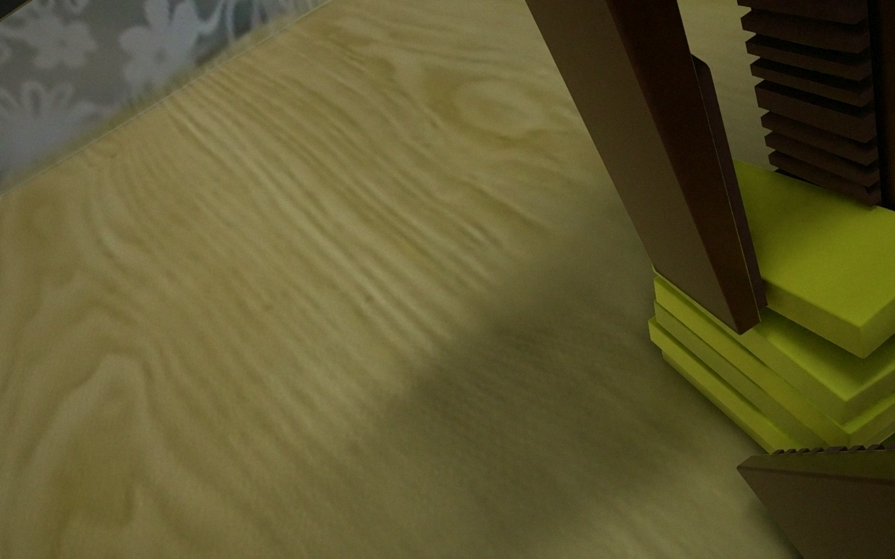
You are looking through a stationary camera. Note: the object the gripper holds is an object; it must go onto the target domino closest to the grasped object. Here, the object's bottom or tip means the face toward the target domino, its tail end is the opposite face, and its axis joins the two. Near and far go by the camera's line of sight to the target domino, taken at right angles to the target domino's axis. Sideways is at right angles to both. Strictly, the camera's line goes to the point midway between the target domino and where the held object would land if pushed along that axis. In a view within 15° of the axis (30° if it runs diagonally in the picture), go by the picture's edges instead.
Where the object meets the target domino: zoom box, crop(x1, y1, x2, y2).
crop(485, 100, 895, 510)
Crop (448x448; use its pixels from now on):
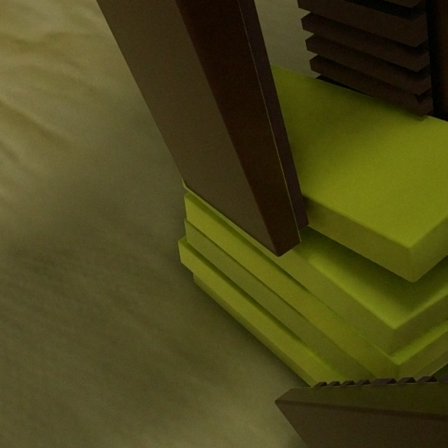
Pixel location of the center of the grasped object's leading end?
(321, 168)
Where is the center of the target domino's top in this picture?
(321, 199)
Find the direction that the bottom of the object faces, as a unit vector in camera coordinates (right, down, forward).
[0.46, 0.67, 0.58]
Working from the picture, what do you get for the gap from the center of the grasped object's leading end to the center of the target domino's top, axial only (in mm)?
6.3 mm
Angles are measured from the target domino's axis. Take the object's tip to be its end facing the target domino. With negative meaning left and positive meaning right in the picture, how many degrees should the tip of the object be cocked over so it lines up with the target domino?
-10°
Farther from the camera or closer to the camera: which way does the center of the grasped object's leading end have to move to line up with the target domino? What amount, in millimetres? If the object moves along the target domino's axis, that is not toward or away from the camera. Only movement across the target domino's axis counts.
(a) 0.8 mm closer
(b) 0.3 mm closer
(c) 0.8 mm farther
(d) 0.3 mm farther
a
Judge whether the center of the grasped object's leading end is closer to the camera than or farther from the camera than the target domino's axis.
Farther
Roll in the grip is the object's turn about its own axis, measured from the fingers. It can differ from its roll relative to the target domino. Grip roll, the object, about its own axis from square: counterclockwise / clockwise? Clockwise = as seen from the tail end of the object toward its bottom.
Counterclockwise
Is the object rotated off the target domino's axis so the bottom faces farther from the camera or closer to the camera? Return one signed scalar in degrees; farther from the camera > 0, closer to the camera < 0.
-1
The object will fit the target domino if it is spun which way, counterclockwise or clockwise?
clockwise
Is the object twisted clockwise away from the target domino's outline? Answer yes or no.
No
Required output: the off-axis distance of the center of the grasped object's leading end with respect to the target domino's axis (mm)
0.8 mm
